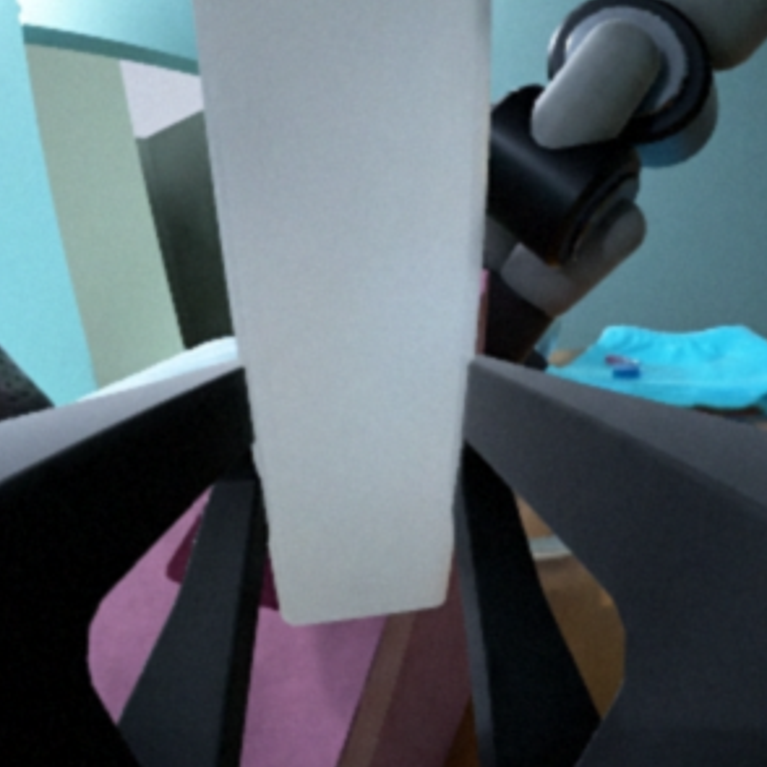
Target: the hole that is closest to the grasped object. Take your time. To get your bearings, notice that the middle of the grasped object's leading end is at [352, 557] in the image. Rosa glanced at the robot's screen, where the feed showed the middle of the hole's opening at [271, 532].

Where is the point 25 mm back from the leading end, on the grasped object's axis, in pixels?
[348, 444]
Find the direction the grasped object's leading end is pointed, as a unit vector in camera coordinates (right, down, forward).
[0.05, 0.74, 0.67]
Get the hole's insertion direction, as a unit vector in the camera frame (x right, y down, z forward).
[0.07, 0.71, 0.70]
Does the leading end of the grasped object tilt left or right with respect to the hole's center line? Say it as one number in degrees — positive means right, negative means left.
-1
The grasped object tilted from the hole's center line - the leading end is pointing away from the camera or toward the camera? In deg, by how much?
Toward, 2 deg
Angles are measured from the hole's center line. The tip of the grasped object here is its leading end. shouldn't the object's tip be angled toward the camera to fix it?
no
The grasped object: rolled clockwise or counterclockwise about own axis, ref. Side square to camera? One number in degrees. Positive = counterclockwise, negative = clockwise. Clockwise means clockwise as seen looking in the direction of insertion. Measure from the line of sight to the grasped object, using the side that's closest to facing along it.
8
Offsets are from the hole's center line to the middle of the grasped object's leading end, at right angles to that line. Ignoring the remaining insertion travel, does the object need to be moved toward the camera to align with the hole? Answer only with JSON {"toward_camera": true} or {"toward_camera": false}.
{"toward_camera": false}
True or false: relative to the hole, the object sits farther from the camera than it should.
False
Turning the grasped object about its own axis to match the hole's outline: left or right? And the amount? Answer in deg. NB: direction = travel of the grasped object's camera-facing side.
Left, 27 deg
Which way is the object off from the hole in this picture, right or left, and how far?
Right, 14.2 mm
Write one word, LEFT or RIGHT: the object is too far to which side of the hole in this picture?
RIGHT
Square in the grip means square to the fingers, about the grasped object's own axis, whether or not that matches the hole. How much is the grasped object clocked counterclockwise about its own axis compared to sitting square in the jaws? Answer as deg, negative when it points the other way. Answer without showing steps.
11
